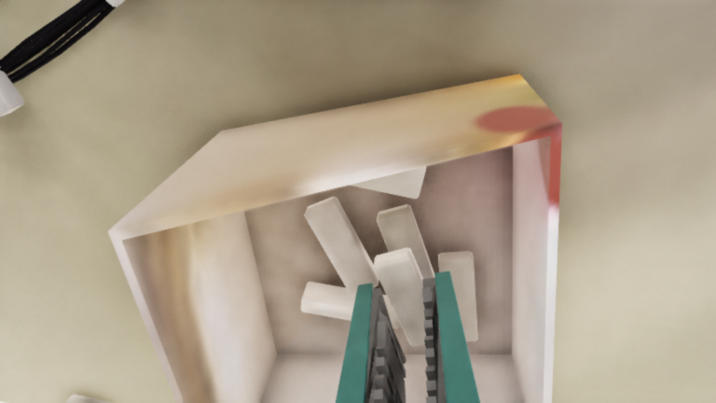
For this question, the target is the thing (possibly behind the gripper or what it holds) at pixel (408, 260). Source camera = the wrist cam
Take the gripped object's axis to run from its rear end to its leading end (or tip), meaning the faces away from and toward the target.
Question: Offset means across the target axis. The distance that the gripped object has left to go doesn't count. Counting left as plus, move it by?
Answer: 0.7 mm
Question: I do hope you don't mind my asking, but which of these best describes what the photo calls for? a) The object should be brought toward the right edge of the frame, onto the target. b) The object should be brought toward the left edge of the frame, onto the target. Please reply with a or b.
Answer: b
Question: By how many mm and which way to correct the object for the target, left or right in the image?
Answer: 0.7 mm left
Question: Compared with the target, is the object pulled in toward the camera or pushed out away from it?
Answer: Pushed out
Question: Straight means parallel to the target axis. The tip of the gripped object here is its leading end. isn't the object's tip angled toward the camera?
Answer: yes
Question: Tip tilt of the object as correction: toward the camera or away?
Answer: As correction, the tip should be tilted 5° away from the camera.
